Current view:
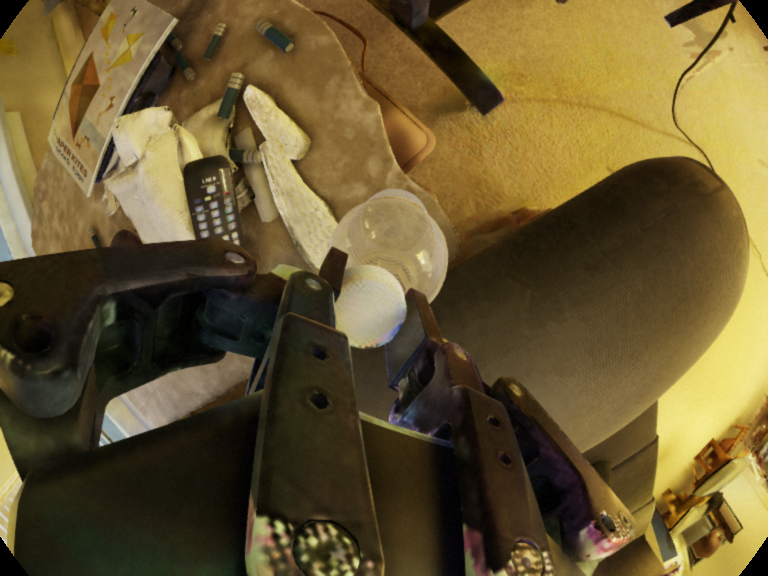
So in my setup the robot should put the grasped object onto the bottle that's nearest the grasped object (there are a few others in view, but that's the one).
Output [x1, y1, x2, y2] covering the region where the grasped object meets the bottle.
[290, 210, 420, 340]
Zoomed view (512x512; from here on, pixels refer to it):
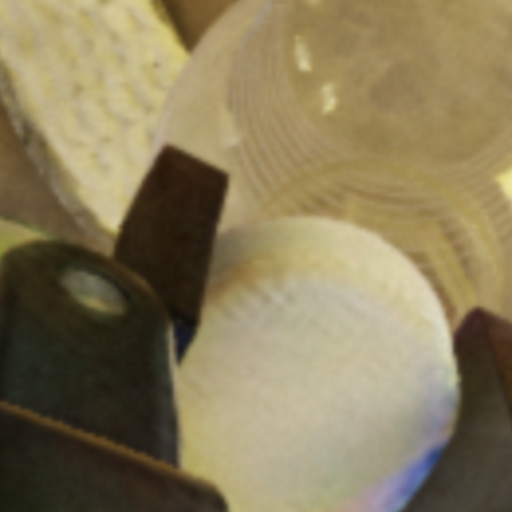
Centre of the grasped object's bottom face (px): [295, 362]
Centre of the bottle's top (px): [358, 328]
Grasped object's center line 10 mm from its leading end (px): [295, 410]
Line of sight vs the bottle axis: 23°
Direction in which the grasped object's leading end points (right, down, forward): [-0.05, -0.38, 0.92]
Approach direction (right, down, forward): [0.06, -0.36, 0.93]
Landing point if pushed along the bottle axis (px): [307, 323]
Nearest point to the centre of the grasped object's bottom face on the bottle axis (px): [350, 367]

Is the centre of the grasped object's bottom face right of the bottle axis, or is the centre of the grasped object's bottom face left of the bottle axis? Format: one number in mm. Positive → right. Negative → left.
-5.1

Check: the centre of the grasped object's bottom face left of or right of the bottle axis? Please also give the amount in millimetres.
5.1 mm left
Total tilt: 7°
